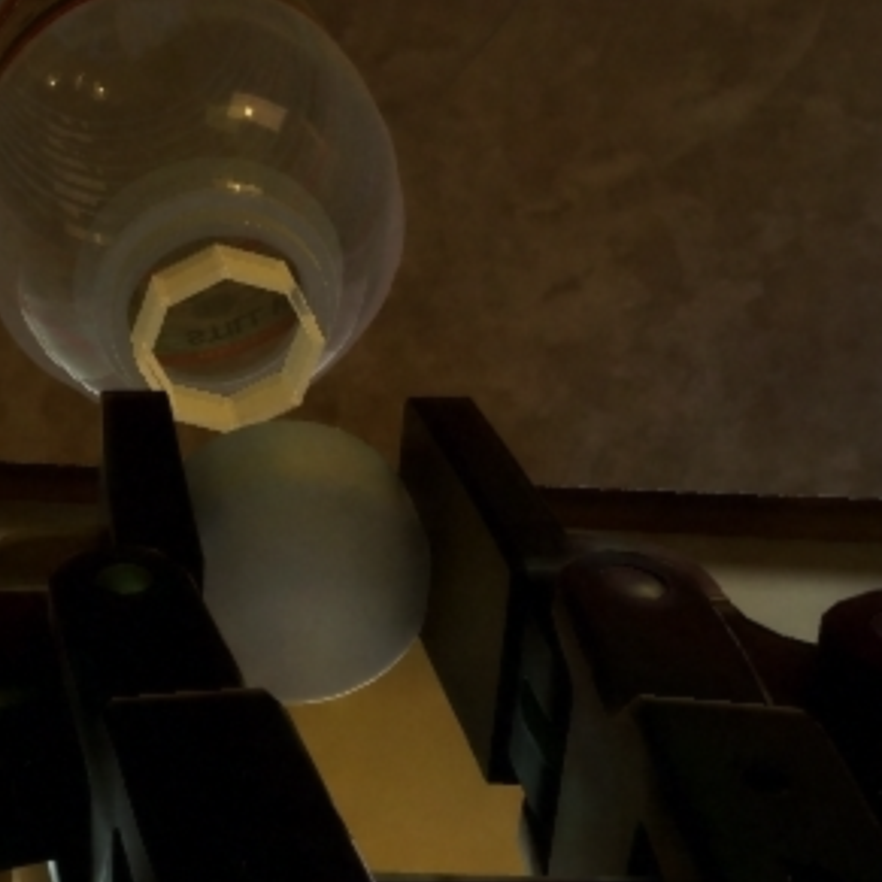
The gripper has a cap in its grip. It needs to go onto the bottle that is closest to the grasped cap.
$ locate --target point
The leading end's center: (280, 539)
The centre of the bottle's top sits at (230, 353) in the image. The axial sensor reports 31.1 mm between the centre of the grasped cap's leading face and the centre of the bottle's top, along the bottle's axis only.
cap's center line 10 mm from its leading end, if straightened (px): (298, 595)
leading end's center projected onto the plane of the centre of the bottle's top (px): (236, 398)
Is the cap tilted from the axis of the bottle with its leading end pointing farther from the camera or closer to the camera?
farther
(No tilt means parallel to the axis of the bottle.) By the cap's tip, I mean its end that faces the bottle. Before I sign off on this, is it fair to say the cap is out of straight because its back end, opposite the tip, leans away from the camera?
No
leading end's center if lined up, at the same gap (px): (274, 488)
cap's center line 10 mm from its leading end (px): (295, 589)
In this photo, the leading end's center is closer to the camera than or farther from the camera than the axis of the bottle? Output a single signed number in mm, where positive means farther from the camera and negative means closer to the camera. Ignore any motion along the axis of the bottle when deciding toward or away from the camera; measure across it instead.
6
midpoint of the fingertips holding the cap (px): (277, 478)
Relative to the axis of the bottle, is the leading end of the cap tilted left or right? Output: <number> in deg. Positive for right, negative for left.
0
